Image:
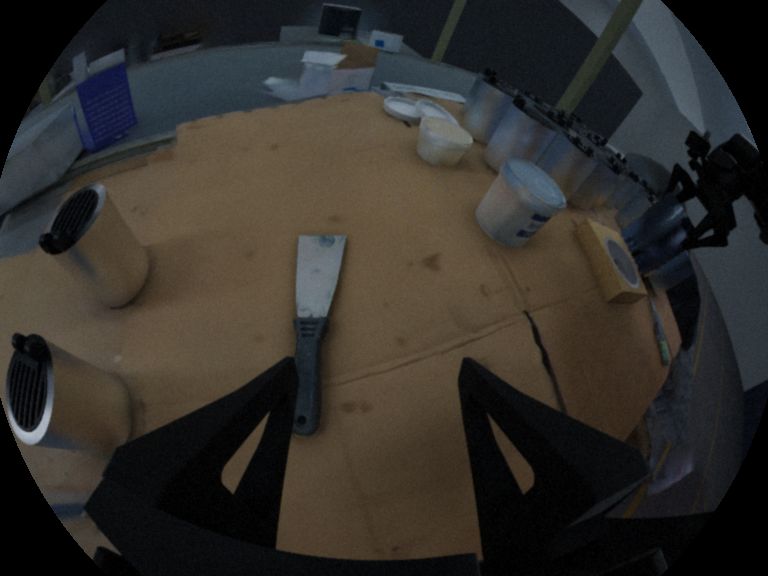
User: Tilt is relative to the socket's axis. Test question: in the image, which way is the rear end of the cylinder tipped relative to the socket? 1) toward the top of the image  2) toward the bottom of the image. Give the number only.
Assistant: 2
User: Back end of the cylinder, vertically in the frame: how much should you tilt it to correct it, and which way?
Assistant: 4°, up
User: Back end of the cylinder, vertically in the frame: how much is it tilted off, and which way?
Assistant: 4°, down
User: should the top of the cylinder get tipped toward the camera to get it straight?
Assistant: yes
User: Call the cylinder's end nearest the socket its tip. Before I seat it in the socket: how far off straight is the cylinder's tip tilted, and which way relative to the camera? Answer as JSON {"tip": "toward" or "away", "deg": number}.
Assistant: {"tip": "toward", "deg": 8}
